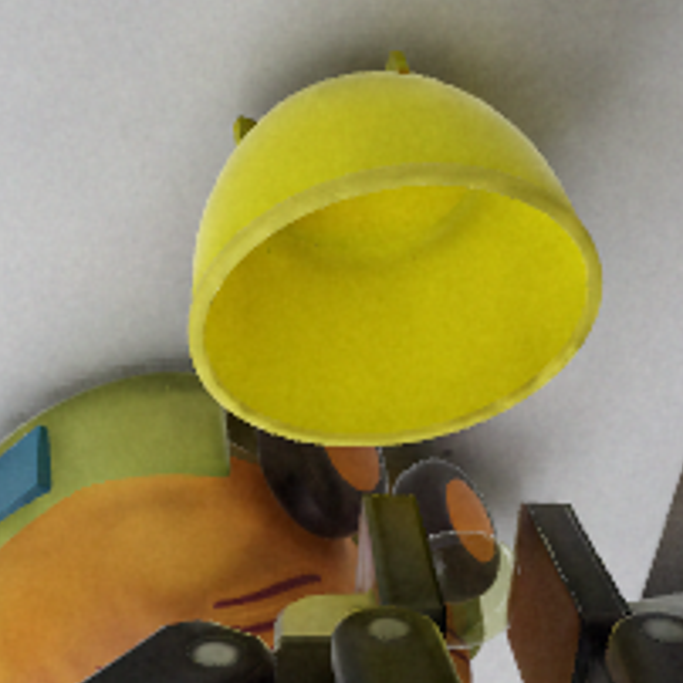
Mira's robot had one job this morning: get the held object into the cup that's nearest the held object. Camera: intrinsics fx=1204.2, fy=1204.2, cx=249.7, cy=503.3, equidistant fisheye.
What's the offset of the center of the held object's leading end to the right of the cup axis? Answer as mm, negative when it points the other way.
0.3
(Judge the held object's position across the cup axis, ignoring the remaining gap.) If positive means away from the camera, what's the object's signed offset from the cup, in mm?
+26.0 mm
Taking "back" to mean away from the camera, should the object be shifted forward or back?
forward
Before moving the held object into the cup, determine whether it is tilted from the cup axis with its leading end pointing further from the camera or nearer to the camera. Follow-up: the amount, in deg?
further, 27.1°
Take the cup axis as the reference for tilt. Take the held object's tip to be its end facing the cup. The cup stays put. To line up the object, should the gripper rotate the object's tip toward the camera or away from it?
Rotate the tip 27.1° toward the camera.
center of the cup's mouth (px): (400,329)
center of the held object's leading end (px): (455,580)
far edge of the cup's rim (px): (423,435)
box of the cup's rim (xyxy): [204, 187, 590, 440]
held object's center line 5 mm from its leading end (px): (460,601)
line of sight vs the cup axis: 51.3°
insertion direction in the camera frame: [-0.10, -0.85, 0.53]
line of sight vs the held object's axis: 36.4°
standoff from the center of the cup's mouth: 26.8 mm
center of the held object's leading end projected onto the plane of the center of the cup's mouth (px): (424,430)
